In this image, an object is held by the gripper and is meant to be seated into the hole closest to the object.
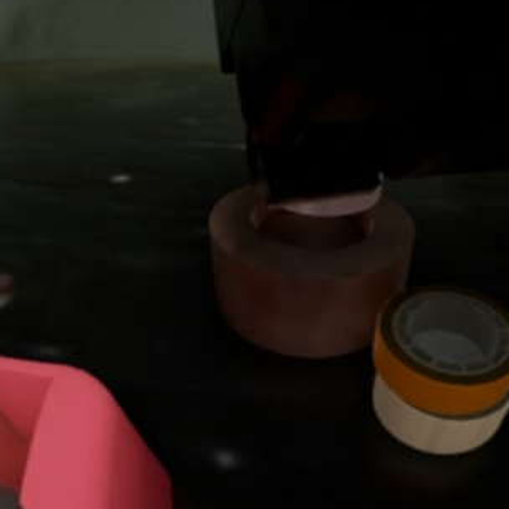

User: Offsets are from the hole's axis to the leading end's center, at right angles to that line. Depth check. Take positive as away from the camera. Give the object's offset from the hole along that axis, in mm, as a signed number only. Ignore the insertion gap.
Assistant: +3.0

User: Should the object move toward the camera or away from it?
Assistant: toward

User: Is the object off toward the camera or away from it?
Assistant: away

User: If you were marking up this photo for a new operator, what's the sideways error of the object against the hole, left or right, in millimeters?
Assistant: Right, 2.3 mm

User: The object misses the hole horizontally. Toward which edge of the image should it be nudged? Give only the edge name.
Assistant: left
